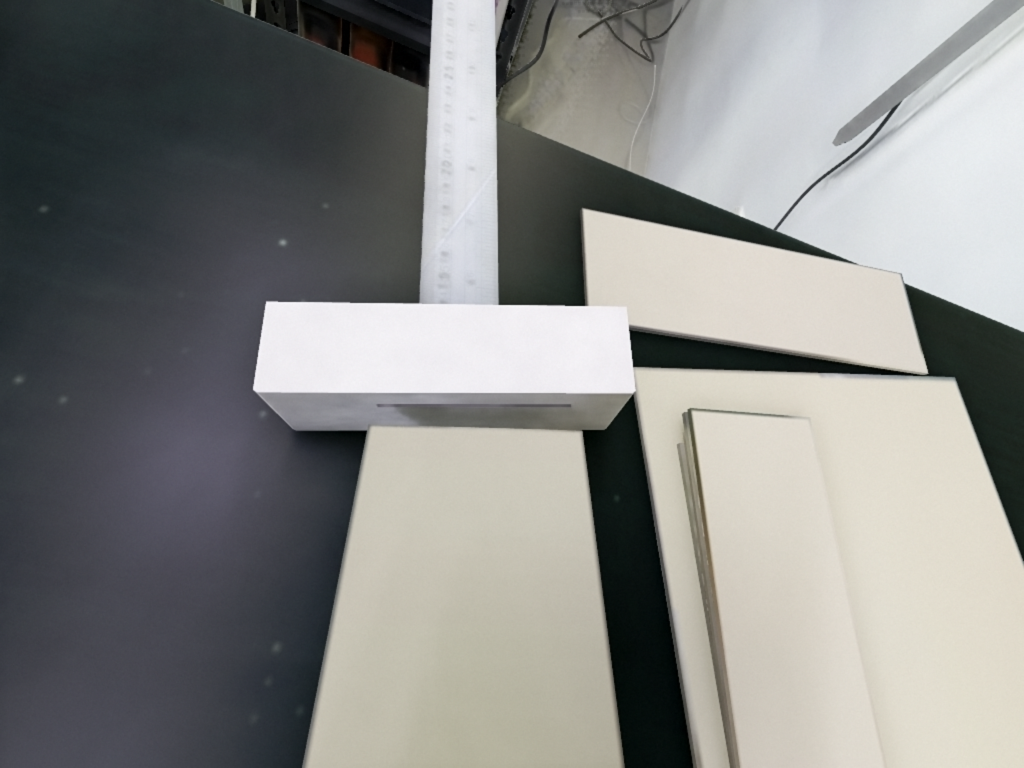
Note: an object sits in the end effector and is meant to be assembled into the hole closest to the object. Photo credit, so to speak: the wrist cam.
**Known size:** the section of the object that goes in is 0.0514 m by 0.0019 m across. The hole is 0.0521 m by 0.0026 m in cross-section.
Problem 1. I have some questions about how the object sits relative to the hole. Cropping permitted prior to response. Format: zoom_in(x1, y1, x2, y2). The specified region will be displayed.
zoom_in(190, 178, 780, 768)
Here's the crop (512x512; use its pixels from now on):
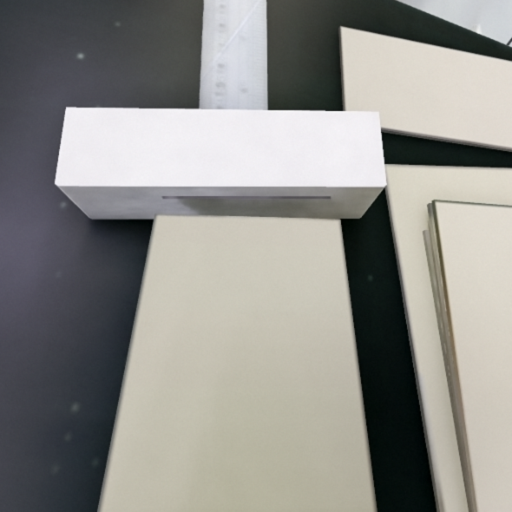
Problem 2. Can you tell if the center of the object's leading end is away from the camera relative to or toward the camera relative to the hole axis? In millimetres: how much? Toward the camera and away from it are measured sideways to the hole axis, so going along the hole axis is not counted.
toward, 11.6 mm
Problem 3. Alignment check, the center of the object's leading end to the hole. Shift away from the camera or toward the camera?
away
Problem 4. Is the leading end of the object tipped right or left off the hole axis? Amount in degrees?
right, 1 deg
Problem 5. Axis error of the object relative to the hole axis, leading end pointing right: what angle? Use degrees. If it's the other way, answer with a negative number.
1
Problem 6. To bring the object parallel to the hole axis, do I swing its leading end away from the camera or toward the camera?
toward
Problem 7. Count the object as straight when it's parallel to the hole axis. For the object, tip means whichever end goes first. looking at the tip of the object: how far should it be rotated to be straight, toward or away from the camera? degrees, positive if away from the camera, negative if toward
-21°
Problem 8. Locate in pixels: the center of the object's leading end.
(248, 218)
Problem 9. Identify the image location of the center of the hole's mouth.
(247, 197)
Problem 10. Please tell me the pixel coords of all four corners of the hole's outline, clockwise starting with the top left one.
(161, 196), (332, 196), (330, 199), (162, 198)
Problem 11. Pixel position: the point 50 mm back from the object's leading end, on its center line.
(243, 406)
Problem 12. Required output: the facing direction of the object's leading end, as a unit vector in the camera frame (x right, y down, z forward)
[-0.02, -0.74, 0.67]
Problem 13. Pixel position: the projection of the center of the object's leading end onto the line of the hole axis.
(247, 229)
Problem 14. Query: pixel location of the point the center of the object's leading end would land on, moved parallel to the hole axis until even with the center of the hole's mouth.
(248, 184)
